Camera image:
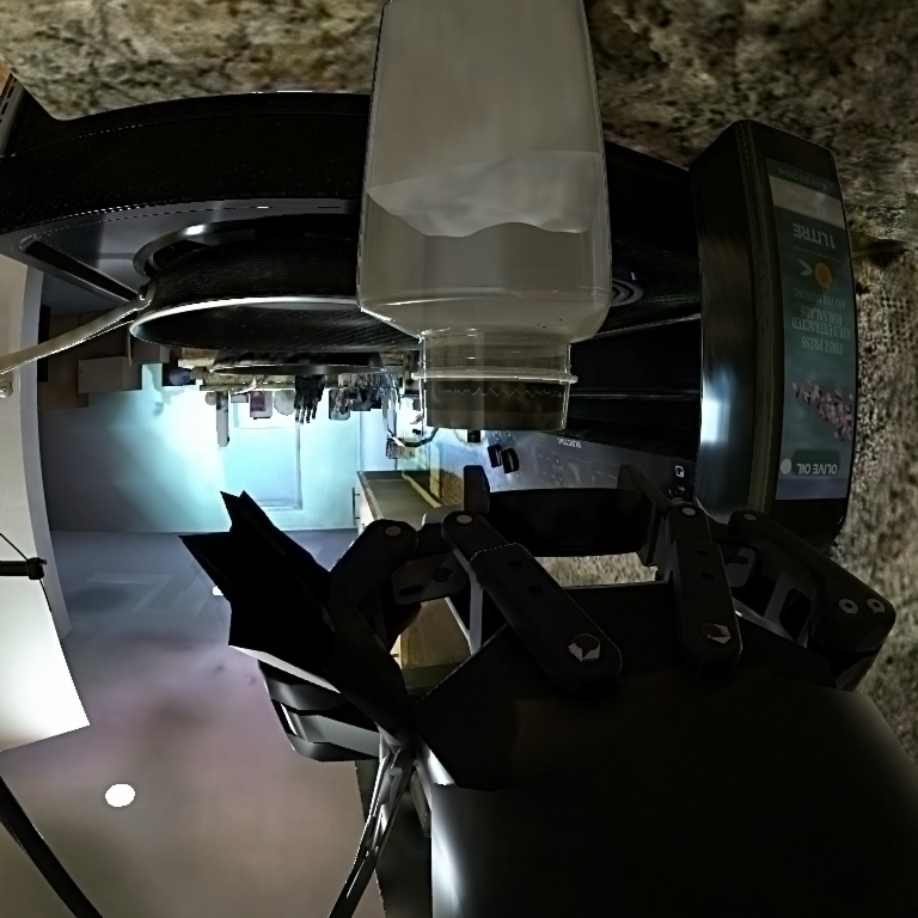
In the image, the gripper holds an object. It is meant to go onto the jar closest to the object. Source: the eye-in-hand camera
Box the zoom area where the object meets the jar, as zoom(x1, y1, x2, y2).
zoom(310, 200, 750, 640)
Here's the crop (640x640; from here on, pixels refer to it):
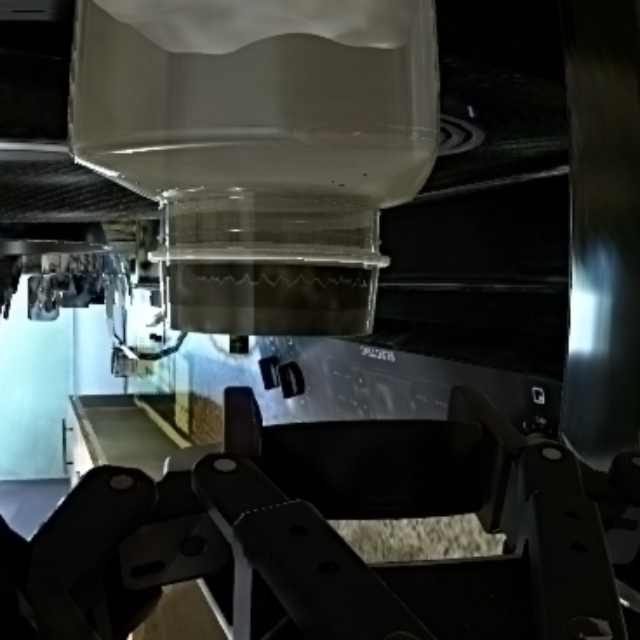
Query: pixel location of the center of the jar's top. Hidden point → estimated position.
(267, 328)
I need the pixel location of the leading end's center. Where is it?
(365, 429)
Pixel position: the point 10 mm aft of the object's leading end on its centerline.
(365, 472)
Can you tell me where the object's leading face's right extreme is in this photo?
(478, 427)
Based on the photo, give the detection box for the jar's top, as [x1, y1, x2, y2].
[162, 322, 372, 337]
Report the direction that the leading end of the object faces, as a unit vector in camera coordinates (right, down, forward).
[0.01, -0.99, 0.15]
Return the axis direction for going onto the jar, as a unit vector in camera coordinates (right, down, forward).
[0.01, -0.99, -0.14]
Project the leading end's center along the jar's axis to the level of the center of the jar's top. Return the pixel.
(369, 332)
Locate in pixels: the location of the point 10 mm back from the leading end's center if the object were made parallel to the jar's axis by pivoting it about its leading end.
(362, 470)
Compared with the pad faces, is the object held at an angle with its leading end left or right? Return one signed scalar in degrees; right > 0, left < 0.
0
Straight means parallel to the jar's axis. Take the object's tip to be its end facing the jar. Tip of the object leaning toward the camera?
No
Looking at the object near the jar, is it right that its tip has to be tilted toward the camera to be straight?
Yes
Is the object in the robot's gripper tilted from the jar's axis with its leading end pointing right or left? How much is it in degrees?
3° left
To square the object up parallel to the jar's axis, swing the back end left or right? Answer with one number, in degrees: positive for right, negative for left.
-3
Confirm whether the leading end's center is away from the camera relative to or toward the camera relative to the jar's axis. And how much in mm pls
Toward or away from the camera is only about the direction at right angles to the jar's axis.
Can't tell exactly from this view: somewhere between 14.0 mm toward and 4.0 mm away. A closer look or another angle would help.
